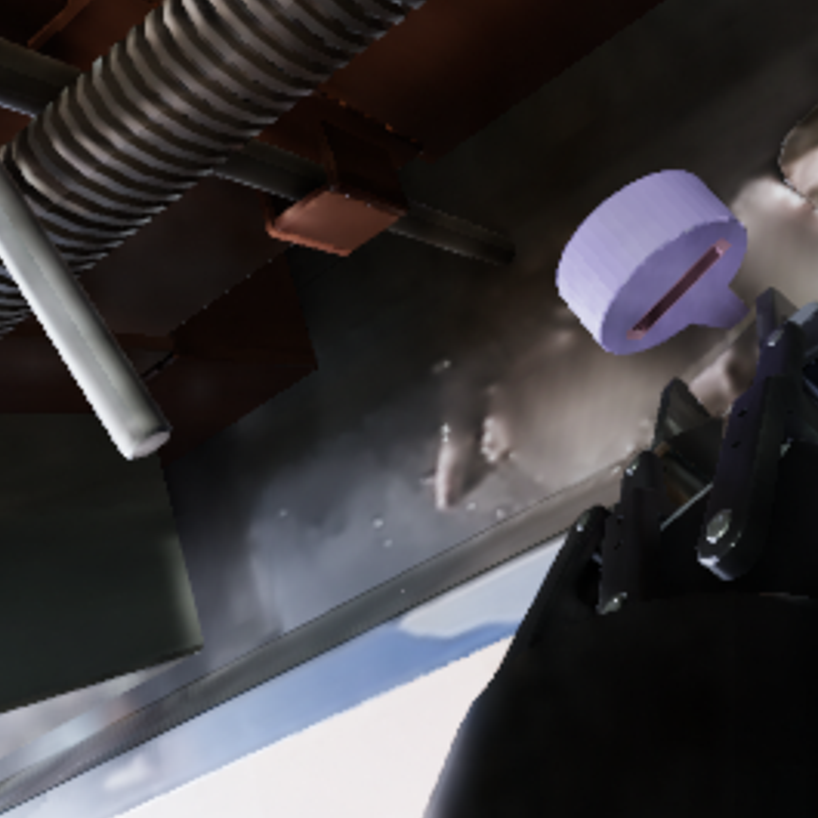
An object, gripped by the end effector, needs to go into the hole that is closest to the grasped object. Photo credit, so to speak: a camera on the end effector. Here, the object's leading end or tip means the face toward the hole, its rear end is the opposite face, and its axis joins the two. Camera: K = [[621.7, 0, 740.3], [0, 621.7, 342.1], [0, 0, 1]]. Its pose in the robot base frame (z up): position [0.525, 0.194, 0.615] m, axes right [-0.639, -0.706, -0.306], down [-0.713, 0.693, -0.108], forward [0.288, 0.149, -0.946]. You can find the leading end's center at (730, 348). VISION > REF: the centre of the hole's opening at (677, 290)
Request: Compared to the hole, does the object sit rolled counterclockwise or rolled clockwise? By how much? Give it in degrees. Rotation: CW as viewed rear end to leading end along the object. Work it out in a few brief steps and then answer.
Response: Across its leading end, its midline runs from (691, 387) to (771, 307)
Matched to the hole, that would run from (687, 387) to (774, 308)
So it's rolled about 9° counterclockwise
Final answer: Counterclockwise, 9°
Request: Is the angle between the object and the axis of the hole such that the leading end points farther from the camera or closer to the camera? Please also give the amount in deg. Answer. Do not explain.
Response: Closer, 1°
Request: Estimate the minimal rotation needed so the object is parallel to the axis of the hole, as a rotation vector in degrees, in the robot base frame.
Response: [0, 1, 2]
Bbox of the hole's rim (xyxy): [631, 245, 723, 333]
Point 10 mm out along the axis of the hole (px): (696, 311)
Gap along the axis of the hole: 28.5 mm
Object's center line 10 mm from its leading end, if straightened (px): (750, 371)
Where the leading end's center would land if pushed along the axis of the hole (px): (675, 286)
